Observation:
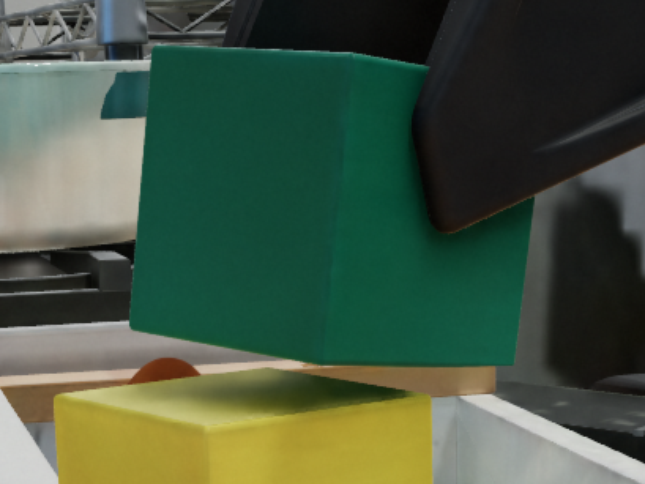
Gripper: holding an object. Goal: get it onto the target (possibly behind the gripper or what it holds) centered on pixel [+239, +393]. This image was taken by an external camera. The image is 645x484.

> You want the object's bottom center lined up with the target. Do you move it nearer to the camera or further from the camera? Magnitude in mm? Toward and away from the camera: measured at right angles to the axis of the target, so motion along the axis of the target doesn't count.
2.3 mm nearer
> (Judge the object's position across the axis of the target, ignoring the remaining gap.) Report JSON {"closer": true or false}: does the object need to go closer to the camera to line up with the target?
{"closer": true}
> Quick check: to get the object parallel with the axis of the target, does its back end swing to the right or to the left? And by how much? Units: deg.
8° left
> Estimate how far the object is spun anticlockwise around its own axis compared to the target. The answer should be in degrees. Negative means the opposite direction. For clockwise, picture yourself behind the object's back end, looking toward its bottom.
9
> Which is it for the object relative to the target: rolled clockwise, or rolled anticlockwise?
anticlockwise
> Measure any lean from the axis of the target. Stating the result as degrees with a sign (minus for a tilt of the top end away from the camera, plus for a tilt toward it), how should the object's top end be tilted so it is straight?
+3°
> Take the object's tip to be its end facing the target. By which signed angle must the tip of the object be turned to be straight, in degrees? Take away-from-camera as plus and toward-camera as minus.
+3°
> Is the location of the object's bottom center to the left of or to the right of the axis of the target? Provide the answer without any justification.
right
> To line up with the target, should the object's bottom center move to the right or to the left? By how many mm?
8.7 mm left
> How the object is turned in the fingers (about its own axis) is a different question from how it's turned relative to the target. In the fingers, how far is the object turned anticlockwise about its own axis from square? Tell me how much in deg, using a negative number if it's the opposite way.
3
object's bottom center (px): x=321, y=350
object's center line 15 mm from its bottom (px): x=336, y=205
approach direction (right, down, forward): [0.03, 0.96, 0.27]
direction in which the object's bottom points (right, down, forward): [-0.10, 0.97, 0.21]
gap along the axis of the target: 3.9 mm
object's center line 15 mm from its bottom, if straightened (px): x=317, y=204
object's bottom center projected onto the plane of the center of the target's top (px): x=322, y=387
